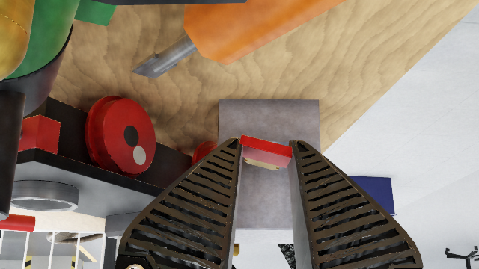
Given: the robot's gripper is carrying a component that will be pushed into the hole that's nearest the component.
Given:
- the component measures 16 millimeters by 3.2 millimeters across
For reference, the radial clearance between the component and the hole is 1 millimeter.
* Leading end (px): (261, 163)
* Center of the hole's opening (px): (266, 148)
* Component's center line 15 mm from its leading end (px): (264, 154)
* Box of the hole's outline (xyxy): [241, 141, 290, 155]
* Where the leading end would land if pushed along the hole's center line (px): (261, 171)
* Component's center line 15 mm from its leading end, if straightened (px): (262, 150)

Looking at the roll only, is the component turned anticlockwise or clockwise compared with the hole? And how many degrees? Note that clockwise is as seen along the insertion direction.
14° clockwise

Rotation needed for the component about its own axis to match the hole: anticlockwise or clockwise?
Anticlockwise

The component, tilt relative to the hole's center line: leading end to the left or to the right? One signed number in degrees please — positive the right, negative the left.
-2

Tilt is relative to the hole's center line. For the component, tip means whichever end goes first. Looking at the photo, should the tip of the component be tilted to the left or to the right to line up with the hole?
To the right.

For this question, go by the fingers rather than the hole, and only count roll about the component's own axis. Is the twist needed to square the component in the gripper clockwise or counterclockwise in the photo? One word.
counterclockwise

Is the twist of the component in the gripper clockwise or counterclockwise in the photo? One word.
clockwise

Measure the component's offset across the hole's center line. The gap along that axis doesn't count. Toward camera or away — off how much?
8.8 mm toward the camera.

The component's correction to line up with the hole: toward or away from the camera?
Away

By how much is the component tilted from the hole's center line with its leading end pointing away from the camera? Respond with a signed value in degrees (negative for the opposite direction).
5

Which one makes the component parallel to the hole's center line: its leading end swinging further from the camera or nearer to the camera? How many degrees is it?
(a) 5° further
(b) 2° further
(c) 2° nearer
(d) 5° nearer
d
